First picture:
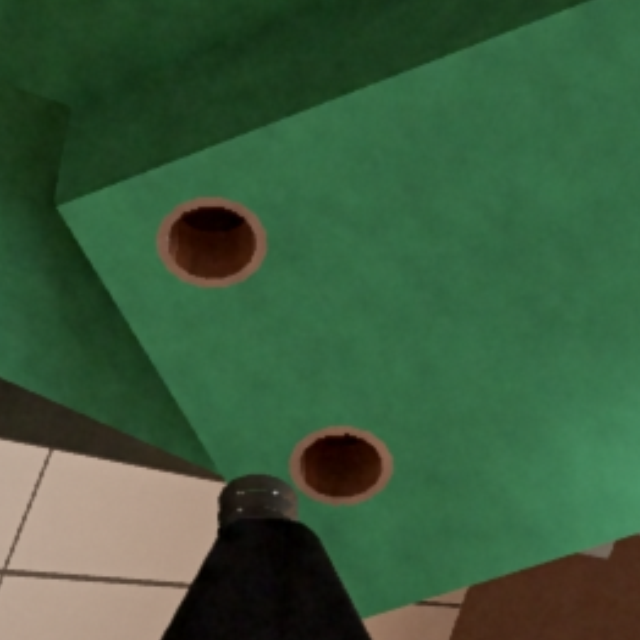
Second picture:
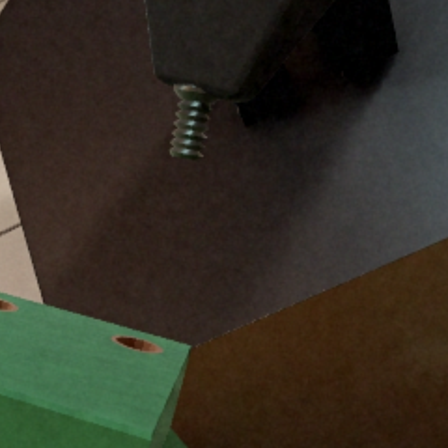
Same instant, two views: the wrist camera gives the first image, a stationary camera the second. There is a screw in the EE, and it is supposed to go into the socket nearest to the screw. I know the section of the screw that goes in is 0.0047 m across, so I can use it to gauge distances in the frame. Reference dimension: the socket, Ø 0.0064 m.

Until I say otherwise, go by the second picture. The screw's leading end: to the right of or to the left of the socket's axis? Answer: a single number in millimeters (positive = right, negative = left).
0

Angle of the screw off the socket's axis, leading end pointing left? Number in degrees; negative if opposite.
-3.0

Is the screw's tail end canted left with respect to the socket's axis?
Yes

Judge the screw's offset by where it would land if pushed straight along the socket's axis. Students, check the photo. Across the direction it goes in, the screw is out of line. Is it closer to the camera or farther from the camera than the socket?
Closer

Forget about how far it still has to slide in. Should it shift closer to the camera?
No
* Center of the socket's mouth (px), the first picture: [211, 243]
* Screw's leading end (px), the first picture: [258, 494]
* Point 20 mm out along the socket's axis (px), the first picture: [202, 424]
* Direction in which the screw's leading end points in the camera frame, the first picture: [0.04, -0.54, 0.84]
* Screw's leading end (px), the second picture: [184, 158]
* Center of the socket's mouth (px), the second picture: [137, 344]
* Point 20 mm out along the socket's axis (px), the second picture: [170, 215]
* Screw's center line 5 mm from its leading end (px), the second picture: [191, 122]
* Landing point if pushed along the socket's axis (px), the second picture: [135, 350]
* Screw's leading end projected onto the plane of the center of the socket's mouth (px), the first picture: [261, 220]
